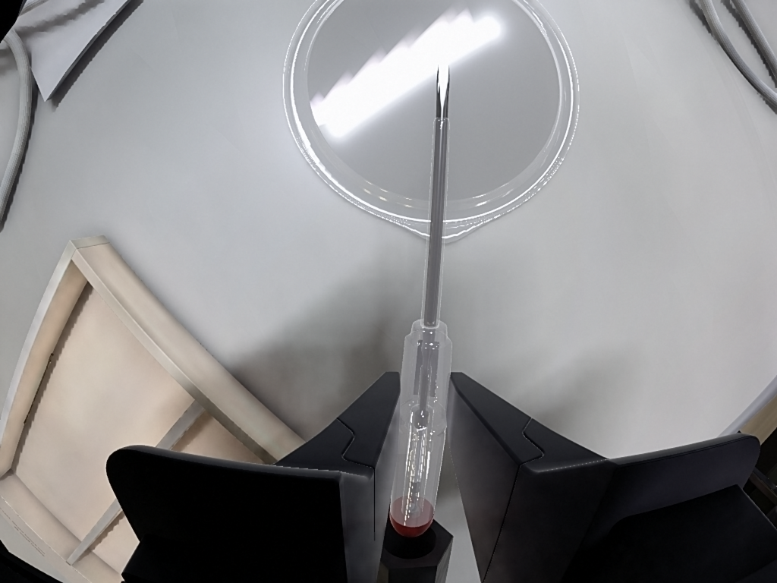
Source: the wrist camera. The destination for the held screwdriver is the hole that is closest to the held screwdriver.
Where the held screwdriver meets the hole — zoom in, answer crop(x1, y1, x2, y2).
crop(290, 363, 510, 583)
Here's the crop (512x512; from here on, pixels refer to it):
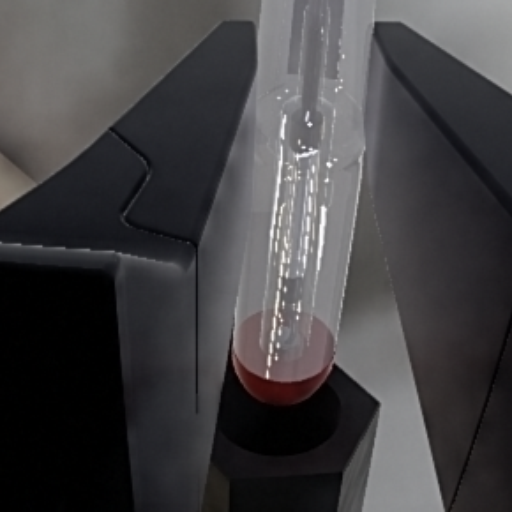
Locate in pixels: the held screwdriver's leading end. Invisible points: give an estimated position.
(280, 378)
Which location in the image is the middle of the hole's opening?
(277, 409)
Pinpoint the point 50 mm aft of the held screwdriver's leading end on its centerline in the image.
(307, 122)
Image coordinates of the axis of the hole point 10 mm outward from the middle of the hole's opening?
(280, 367)
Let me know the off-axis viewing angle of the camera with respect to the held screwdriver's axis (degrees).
39°
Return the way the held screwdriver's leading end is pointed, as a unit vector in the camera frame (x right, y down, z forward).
[-0.03, 0.95, 0.30]
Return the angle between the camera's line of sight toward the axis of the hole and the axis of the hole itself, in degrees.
42°
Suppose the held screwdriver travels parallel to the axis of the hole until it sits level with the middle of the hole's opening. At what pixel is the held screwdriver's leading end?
(278, 407)
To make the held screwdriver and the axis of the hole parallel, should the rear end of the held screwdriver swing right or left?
left
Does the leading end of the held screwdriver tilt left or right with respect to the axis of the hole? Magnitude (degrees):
left, 2°
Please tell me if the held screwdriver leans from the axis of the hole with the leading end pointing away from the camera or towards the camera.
away
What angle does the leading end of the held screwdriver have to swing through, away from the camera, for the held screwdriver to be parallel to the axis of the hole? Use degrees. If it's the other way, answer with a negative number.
-5
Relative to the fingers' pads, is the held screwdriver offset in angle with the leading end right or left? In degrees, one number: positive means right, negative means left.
-1
